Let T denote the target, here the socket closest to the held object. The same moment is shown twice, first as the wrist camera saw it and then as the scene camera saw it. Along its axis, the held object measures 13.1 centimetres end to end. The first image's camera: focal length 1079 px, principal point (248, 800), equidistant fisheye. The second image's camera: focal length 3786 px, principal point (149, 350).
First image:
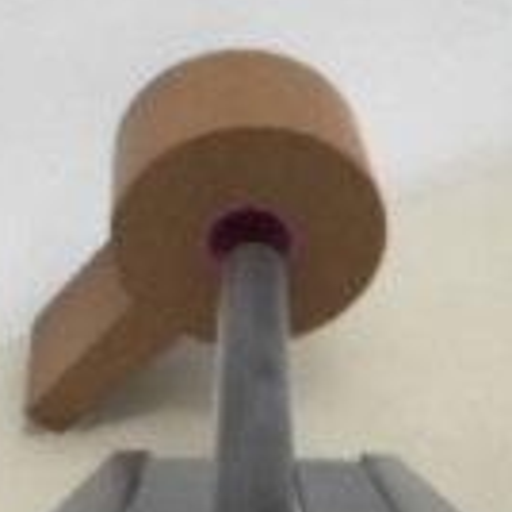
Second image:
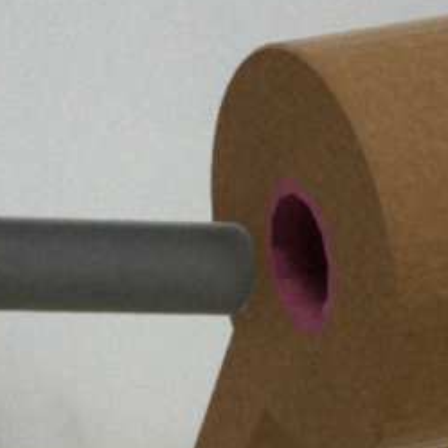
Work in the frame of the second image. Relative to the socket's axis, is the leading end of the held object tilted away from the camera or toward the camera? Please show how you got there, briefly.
If it were straight, the held object would be seen about 67° from end-on
It's seen about 69° from end-on
Its tail end leans 69 - 67 = 2° away from the camera, so its leading end points toward the camera
So: toward
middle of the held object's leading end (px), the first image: (253, 266)
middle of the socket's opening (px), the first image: (249, 243)
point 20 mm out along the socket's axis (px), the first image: (258, 306)
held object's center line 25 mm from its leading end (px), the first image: (253, 329)
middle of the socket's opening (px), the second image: (299, 257)
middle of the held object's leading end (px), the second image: (243, 269)
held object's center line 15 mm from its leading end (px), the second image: (124, 266)
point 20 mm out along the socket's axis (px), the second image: (146, 285)
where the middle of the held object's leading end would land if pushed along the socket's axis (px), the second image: (300, 259)
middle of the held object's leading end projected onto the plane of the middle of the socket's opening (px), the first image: (250, 244)
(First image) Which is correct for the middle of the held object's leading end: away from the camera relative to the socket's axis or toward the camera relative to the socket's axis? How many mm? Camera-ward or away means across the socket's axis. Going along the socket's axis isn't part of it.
0.2 mm away
